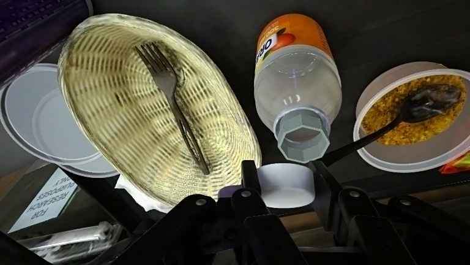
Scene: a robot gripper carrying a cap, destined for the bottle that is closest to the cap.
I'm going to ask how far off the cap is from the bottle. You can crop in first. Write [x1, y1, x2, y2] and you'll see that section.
[190, 80, 350, 240]
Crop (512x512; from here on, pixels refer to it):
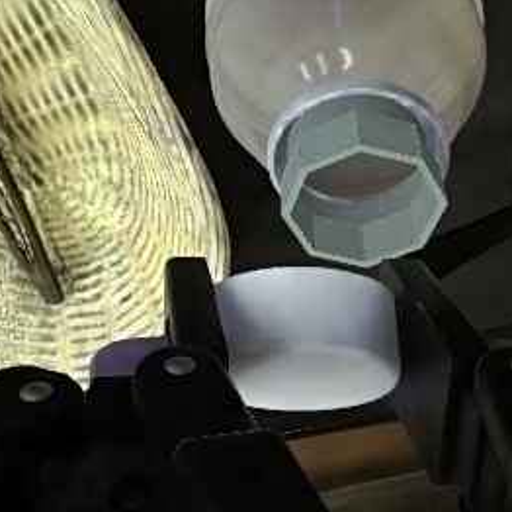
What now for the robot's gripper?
Tilt the cap's rear end 3° right and 21° to the near side, pivoting on its leading end. Move the cap 13 mm right and 9 mm to the near side. Then slide it straight on.
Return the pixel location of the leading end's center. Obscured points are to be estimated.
(295, 305)
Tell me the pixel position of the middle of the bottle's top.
(364, 210)
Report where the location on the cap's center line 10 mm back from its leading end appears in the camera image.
(297, 361)
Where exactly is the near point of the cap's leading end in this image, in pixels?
(285, 265)
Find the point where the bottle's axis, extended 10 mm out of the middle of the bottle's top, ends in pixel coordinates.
(370, 249)
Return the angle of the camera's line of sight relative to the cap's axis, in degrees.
68°
